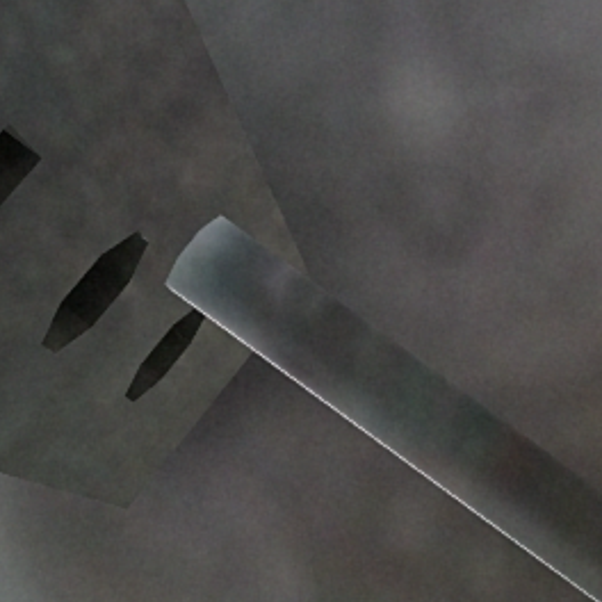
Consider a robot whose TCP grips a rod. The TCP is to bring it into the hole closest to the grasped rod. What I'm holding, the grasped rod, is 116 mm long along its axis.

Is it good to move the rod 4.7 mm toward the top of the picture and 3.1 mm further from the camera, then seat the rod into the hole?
Not yet. That move goes the wrong way. Move the rod 4.7 mm toward the bottom of the picture and 3.1 mm further from the camera. Then push it straight in.
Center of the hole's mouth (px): (96,292)
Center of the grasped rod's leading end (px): (196,252)
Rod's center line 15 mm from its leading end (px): (428,421)
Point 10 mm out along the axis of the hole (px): (244,403)
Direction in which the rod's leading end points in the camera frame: [-0.82, -0.57, 0.10]
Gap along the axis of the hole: 3.6 mm
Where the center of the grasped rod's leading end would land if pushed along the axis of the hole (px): (141,211)
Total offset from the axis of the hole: 5.6 mm
